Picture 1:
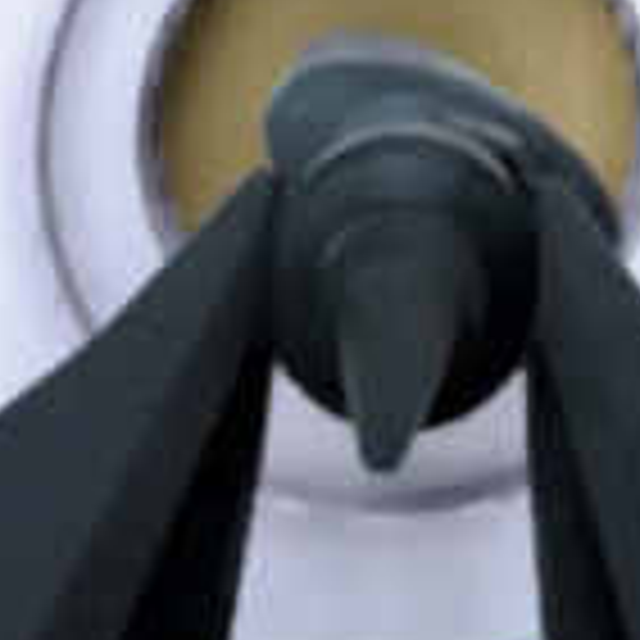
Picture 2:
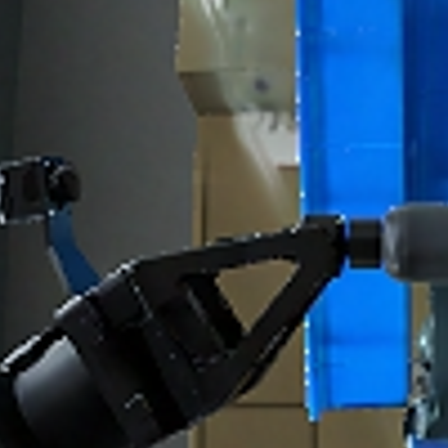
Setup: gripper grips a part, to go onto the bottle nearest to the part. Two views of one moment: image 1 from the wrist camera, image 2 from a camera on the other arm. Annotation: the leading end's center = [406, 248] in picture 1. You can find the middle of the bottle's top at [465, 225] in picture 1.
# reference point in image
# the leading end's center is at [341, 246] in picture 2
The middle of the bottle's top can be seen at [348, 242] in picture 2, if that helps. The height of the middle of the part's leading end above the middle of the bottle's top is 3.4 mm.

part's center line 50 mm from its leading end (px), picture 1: [384, 435]
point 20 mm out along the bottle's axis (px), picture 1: [493, 279]
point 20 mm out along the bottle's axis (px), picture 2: [298, 243]
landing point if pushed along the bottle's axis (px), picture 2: [349, 246]
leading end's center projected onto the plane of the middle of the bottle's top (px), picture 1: [403, 239]
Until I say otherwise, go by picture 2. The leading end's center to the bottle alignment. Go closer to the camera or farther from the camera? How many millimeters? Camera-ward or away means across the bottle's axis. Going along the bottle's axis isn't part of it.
closer, 6.7 mm
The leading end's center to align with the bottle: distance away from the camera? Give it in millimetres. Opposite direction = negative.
-6.7
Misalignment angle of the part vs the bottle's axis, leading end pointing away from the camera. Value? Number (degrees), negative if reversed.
-5
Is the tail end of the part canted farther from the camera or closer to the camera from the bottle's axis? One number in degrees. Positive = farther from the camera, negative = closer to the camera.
+5
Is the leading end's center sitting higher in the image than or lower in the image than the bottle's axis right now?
lower
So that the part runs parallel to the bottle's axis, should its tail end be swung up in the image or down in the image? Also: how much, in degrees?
down, 3°
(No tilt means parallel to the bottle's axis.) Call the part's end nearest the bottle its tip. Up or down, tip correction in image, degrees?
Up 3°
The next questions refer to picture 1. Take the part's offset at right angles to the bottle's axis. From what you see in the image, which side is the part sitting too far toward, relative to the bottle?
The left
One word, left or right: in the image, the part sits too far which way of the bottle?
left
